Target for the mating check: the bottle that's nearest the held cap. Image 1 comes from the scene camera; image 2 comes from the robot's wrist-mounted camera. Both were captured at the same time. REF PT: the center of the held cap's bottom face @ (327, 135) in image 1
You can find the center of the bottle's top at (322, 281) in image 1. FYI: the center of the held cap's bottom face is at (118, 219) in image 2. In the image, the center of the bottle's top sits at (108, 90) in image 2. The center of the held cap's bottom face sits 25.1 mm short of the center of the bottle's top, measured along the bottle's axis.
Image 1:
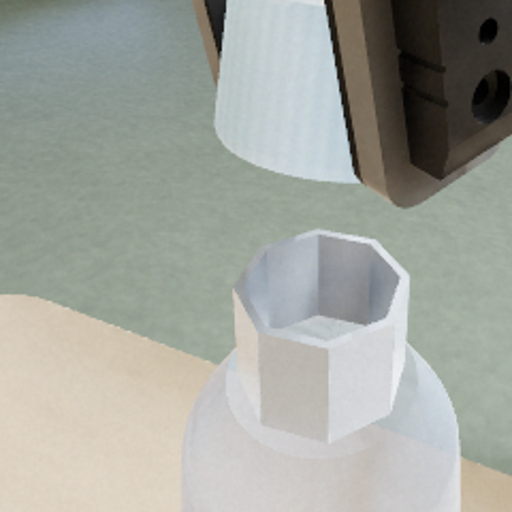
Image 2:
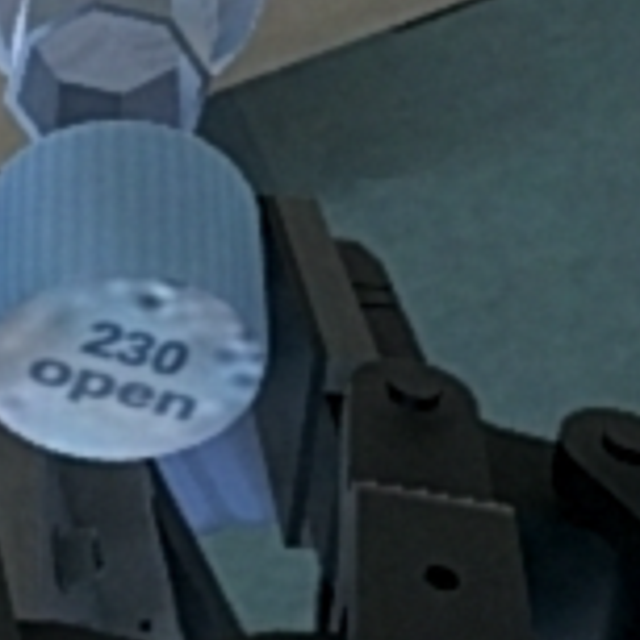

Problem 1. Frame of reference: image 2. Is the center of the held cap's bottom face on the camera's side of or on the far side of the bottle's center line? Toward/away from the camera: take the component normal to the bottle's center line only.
far side

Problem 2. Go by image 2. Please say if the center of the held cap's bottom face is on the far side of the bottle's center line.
yes

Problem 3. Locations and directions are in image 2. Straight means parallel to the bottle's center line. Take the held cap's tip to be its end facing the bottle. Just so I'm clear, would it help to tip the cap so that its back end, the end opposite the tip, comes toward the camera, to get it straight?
Yes

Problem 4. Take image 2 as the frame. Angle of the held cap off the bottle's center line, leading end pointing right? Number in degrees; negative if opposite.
-1
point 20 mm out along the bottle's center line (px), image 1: (323, 173)
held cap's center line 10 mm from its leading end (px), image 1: (335, 72)
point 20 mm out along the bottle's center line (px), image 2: (106, 179)
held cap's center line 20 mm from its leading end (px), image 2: (119, 355)
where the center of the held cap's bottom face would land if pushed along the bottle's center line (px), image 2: (119, 104)
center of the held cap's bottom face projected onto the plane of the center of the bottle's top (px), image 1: (327, 270)

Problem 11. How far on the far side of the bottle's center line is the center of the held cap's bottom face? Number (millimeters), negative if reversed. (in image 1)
2.7
